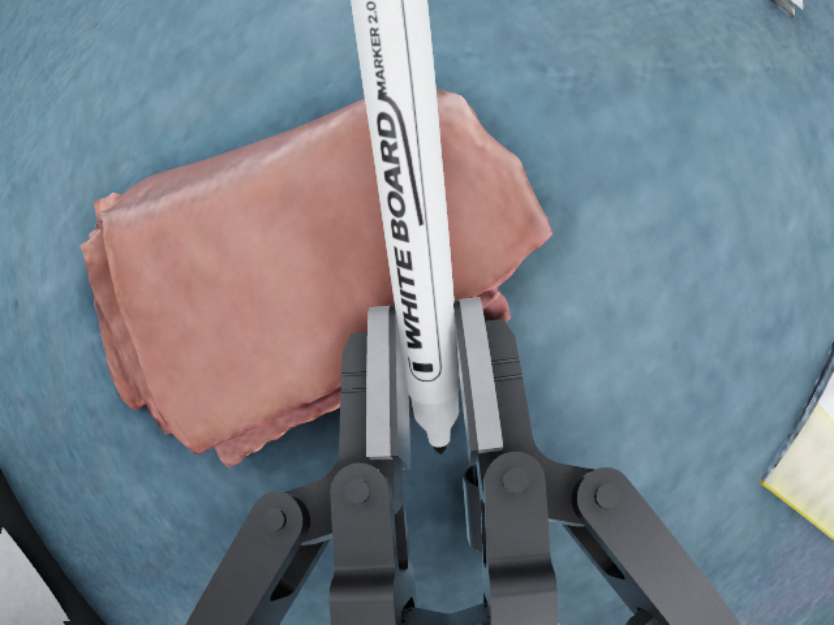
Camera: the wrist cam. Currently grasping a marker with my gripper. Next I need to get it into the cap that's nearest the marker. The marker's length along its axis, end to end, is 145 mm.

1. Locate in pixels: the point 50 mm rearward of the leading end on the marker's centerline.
(425,310)

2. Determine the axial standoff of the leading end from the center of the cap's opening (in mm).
12.2 mm

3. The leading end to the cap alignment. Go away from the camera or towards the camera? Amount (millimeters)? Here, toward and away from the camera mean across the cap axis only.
away, 3.0 mm

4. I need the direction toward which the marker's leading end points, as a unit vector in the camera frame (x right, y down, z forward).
[0.11, 0.88, 0.46]

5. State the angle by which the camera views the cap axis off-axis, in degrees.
54°

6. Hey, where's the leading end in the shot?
(440,452)

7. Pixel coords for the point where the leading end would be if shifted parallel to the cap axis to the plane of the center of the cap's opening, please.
(444,483)

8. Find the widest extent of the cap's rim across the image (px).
39 px

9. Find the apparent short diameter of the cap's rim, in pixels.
23 px

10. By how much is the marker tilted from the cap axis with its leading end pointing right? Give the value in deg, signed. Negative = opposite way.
-1

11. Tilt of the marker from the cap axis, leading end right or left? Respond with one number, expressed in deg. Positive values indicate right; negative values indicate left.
-1

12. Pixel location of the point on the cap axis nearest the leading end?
(483,443)

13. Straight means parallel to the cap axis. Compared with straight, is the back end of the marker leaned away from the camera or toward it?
Toward the camera

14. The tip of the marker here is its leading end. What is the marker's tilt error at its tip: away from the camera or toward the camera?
The tip is off by 14° away from the camera.

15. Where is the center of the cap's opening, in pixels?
(485,474)
